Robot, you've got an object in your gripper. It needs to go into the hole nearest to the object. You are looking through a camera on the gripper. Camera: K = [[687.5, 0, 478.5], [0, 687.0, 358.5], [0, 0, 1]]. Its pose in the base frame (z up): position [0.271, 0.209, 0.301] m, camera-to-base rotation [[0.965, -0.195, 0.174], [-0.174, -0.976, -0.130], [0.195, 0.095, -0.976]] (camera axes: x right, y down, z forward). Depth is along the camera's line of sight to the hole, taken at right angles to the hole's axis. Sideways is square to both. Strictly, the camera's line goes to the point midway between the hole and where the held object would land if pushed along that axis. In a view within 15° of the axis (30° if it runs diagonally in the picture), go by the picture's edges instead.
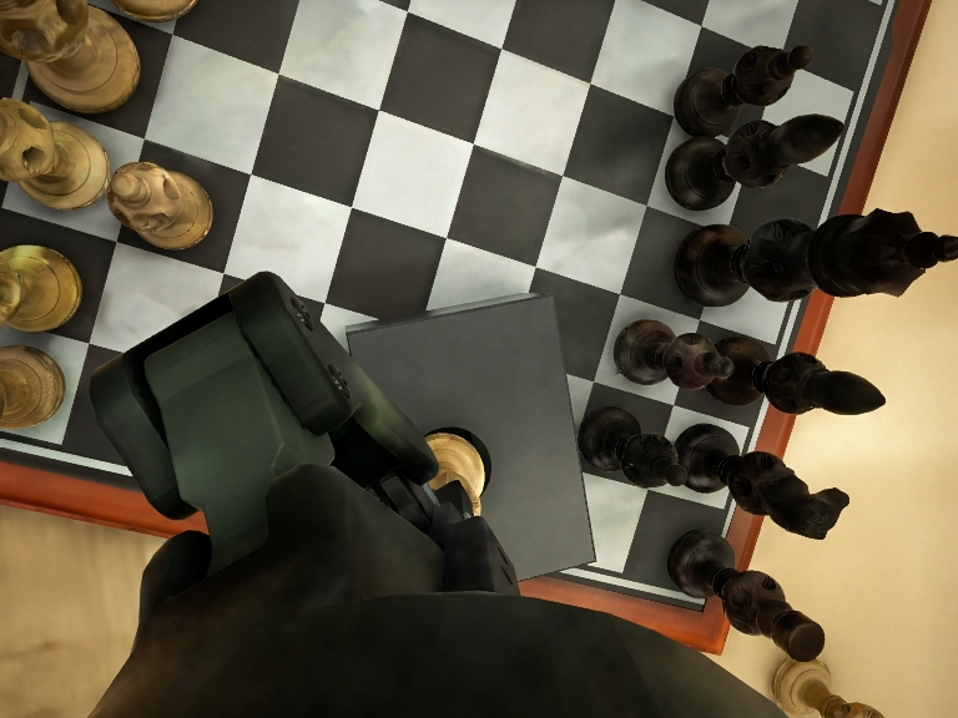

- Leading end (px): (442, 472)
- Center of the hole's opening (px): (448, 469)
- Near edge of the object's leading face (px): (422, 437)
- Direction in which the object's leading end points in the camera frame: [-0.05, -0.06, 1.00]
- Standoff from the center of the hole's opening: 3.9 mm
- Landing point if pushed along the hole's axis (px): (441, 470)
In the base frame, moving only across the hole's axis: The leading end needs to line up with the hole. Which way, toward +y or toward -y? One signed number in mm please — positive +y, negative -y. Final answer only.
-0.6
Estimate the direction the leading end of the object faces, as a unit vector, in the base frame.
[0.13, -0.06, -0.99]
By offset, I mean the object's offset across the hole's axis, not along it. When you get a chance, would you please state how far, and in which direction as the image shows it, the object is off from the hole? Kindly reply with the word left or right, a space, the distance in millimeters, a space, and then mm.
left 2.3 mm
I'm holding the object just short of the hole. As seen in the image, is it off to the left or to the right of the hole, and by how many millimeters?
To the left, 2.3 mm
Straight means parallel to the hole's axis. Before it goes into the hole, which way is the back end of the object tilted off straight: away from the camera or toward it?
The back end is tilted 6° toward the camera.
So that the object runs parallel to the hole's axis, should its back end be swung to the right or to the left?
Right
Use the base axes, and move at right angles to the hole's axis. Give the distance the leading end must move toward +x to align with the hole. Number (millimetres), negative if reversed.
2.7
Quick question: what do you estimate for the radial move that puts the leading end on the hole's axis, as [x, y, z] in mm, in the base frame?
[2.7, -0.6, 0.0]
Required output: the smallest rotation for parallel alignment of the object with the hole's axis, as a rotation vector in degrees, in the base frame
[4, 8, 0]
